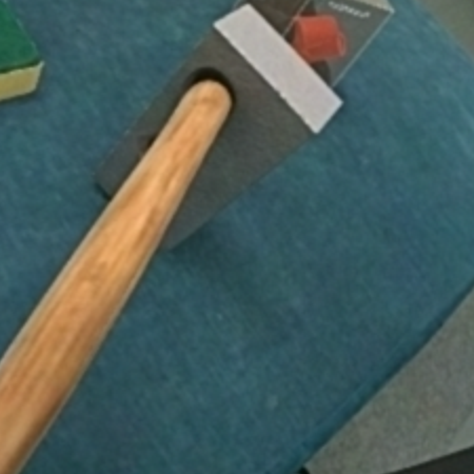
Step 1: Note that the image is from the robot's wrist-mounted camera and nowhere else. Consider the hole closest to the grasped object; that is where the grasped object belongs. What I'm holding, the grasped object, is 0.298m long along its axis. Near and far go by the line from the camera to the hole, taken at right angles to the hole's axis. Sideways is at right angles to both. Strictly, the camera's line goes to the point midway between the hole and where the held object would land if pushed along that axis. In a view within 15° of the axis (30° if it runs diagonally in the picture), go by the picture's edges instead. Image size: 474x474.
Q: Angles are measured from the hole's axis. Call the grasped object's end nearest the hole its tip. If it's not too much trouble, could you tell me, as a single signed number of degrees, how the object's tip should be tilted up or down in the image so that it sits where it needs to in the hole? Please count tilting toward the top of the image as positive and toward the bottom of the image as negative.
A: -10°
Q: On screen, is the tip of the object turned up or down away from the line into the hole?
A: up
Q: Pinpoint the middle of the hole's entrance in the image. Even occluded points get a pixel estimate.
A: [207, 96]
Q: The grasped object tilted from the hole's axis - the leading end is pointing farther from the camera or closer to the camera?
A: Farther
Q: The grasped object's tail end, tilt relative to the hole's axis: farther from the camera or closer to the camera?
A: Closer
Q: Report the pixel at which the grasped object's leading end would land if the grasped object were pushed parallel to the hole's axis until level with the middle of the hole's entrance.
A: [211, 100]
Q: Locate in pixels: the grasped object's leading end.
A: [206, 103]
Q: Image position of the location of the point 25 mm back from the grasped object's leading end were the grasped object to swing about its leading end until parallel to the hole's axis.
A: [177, 126]
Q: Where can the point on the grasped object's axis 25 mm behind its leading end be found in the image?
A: [192, 127]
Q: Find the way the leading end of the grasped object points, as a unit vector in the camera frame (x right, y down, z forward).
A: [0.37, -0.48, 0.80]
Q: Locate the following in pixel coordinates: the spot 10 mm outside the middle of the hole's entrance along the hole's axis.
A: [196, 105]
